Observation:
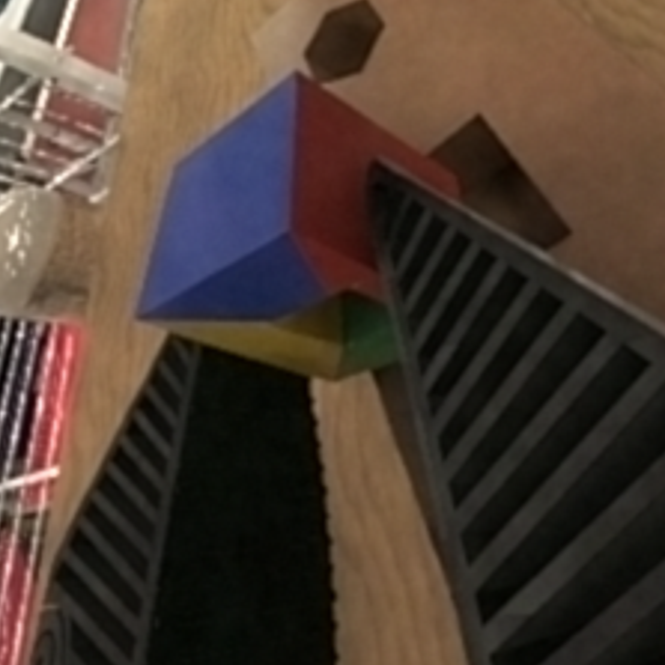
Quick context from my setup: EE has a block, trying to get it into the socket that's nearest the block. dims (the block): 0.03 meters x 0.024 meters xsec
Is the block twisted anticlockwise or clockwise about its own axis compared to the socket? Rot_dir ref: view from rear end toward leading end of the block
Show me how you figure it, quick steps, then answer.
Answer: Across its leading end, its midline runs from (389, 211) to (405, 358)
Matched to the socket, that would run from (377, 220) to (421, 349)
So it's rolled about 15° clockwise
=> Clockwise
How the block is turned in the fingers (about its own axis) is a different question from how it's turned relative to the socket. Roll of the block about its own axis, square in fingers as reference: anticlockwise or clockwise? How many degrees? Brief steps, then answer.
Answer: Across its leading end, its midline runs from (389, 211) to (405, 358)
Square in the fingers, that would run from (388, 212) to (406, 357)
So it's rolled about 1° clockwise
=> Clockwise, 1°
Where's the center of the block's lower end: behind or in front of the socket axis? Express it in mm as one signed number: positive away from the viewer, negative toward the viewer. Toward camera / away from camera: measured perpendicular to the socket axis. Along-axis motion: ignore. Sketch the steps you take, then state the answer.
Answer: Leading end at (396, 277), socket at (446, 222)
Gap along the axis ≈ 4.7 mm
Pushed straight in, it lands at (411, 282)
Its miss has a component of 14.4 px away from the viewer
Scale that way ≈ 5.29 px/mm
Offset = 14.4 / 5.29 = 2.7 mm
=> 2.7
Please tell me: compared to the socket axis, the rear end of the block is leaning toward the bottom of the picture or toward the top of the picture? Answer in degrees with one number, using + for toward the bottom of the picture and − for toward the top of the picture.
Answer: -3
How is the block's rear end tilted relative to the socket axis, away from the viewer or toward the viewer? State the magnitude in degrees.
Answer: Away, 12°
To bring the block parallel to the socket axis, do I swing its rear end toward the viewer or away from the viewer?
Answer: Toward
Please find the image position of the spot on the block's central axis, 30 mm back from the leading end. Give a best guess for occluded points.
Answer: (252, 207)
